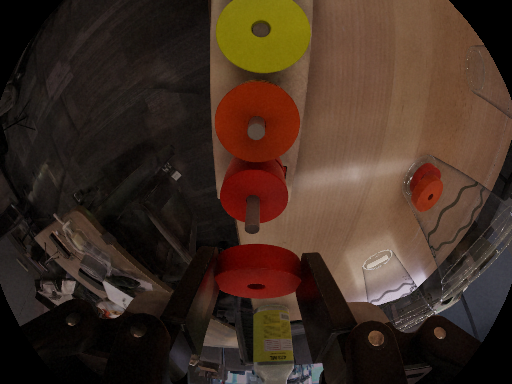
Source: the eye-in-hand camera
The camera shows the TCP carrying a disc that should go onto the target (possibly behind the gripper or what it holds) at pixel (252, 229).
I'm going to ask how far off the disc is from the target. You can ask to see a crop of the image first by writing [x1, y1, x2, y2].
[200, 180, 340, 320]
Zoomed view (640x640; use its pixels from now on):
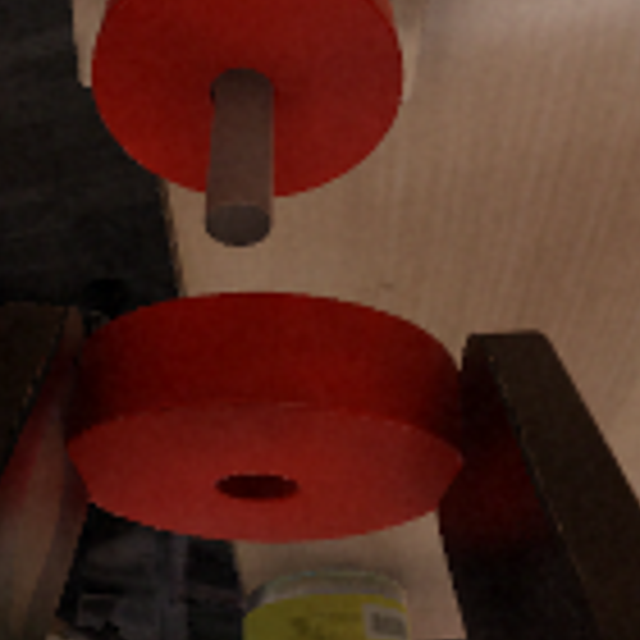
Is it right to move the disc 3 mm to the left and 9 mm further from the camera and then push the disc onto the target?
No. That move goes the wrong way. Tilt the disc's tail end 6° nearer to the camera, pivoting on its leading end. Move the disc 3 mm to the left and 9 mm nearer to the camera. Then slide it straight on.
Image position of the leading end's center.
(265, 390)
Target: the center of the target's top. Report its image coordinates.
(238, 227)
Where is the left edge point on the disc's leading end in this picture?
(74, 379)
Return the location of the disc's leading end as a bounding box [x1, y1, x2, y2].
[72, 288, 458, 460]
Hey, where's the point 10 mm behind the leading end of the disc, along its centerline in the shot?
(262, 487)
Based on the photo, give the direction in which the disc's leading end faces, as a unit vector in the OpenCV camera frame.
[0.03, -0.66, 0.75]
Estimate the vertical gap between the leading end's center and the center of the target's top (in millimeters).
13
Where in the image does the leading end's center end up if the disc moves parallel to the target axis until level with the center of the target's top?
(266, 283)
